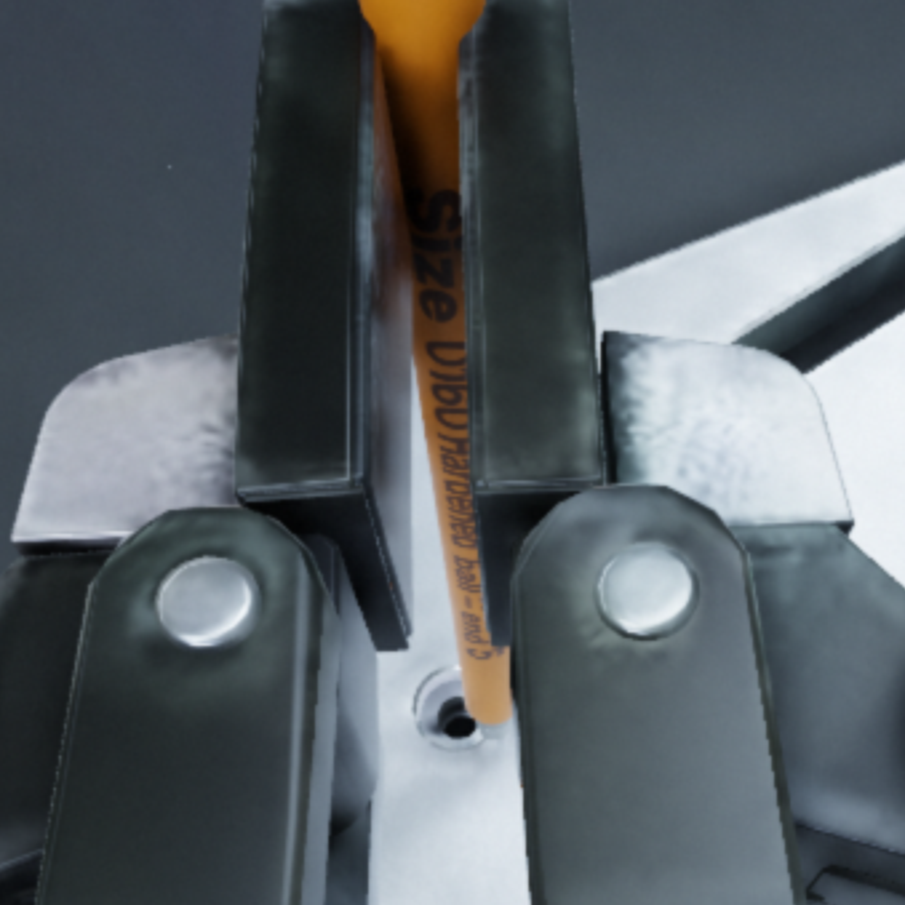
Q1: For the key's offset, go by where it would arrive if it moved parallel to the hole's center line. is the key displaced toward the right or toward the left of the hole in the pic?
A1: toward the right
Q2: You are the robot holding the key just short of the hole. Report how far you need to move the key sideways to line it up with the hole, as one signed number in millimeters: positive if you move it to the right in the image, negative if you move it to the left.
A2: -5.9 mm
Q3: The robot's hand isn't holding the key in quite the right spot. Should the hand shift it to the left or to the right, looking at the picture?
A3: It should shift it to the left.
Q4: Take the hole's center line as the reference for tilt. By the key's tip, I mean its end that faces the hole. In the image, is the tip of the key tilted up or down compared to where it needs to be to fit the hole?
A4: down
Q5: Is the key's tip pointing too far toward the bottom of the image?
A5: Yes
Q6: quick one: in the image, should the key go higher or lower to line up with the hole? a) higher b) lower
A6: a
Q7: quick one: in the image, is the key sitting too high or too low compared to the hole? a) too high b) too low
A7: b
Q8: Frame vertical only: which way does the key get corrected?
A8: Toward the top
